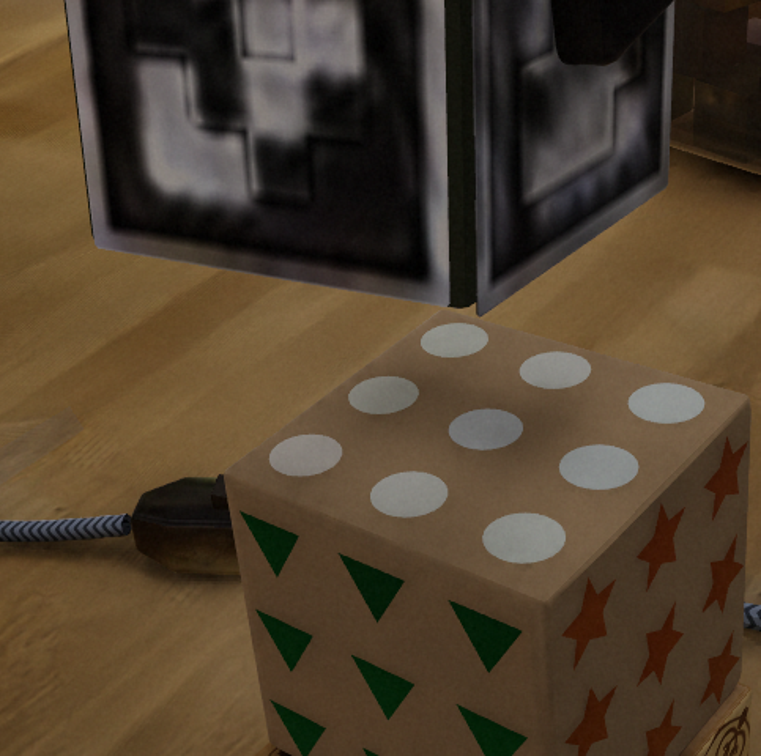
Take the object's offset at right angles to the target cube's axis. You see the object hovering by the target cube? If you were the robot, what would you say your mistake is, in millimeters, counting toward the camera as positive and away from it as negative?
+4.7 mm
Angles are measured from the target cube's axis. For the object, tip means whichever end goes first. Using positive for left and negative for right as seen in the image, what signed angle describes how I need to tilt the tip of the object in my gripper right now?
-3°
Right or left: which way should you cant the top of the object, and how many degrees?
Left, 3 degrees
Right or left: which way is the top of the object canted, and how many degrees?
Right, 3 degrees
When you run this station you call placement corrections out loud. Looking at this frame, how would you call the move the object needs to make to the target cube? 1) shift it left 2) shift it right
2
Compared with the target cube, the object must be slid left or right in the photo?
Right
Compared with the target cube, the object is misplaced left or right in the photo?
Left
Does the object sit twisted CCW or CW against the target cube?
It sits twisted 6° CCW.
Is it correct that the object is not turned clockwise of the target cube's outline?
Yes
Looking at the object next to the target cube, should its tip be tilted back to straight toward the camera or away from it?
Its tip should be tilted back away from the camera.
